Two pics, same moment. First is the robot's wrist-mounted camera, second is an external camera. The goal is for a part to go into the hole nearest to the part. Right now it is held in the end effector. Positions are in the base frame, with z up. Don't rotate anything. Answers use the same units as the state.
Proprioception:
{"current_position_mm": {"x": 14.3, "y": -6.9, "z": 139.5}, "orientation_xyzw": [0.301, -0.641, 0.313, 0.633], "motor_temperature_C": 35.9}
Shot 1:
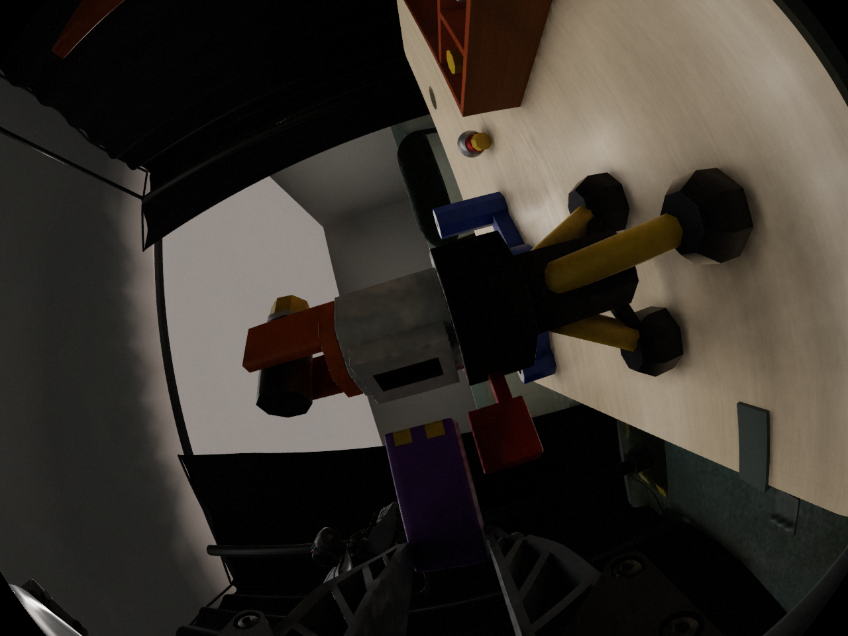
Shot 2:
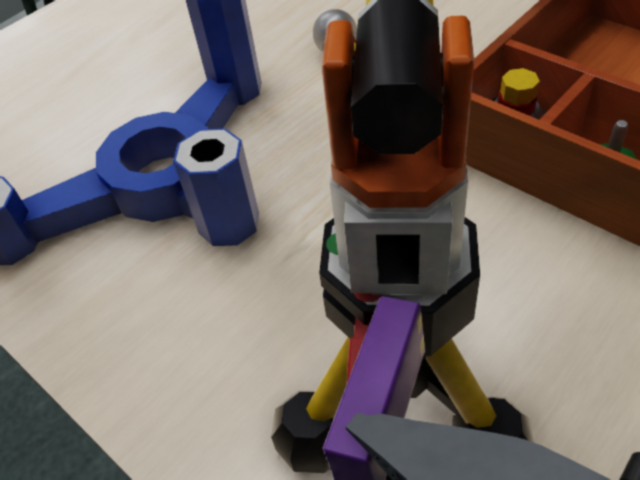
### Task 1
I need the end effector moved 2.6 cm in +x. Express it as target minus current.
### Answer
{"x": 26.0, "y": 0.0, "z": 0.0}
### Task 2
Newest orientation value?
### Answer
[0.301, -0.641, 0.313, 0.633]
